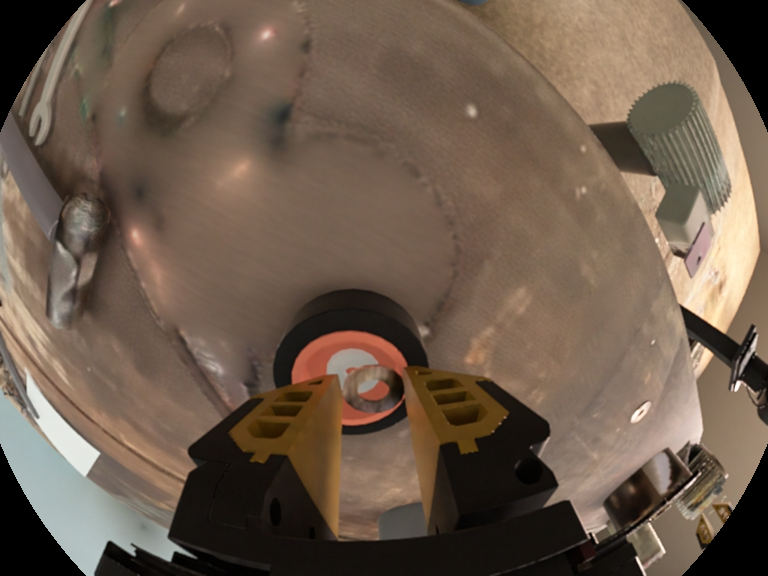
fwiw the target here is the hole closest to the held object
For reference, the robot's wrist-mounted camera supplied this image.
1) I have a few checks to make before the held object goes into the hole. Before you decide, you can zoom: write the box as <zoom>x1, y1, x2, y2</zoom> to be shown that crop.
<zoom>290, 280, 530, 520</zoom>
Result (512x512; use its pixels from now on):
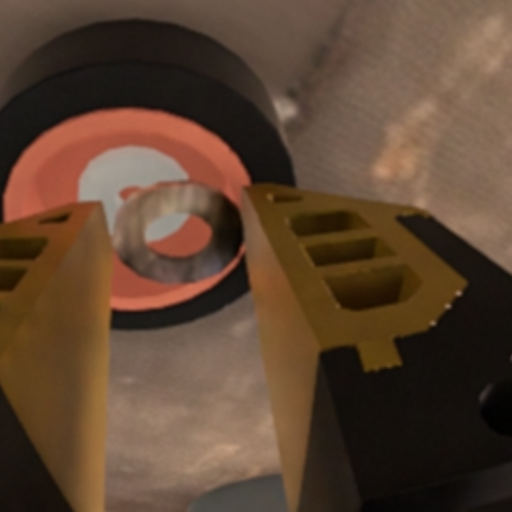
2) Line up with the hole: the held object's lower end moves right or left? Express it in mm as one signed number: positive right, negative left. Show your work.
Leading end at (178, 232), hole at (129, 224)
Gap along the axis ≈ 1.4 mm
Pushed straight in, it lands at (178, 227)
Its miss has a component of 48.5 px right
Scale that way ≈ 5.05 px/mm
Offset = 48.5 / 5.05 = 9.6 mm
So: -9.6
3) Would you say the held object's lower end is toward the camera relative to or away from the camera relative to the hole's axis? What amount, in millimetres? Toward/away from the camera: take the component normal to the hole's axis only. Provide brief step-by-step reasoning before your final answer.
Leading end at (178, 232), hole at (129, 224)
Gap along the axis ≈ 1.4 mm
Pushed straight in, it lands at (178, 227)
Its miss has a component of 2.6 px away from the camera
Scale that way ≈ 3.67 px/mm
Offset = 2.6 / 3.67 = 0.7 mm
So: Away, 0.7 mm
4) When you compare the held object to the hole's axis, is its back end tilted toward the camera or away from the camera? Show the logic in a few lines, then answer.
If it were straight, the held object would be seen about 43° from end-on
It's seen about 40° from end-on
Its back end leans 43 - 40 = 3° toward the camera, so its leading end points away from the camera
So: Toward
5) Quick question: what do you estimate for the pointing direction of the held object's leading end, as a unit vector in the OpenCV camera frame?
[-0.04, -0.34, 0.94]
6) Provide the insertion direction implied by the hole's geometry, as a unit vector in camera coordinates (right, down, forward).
[-0.06, -0.38, 0.92]
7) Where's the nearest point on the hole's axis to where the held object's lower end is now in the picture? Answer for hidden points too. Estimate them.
(129, 229)
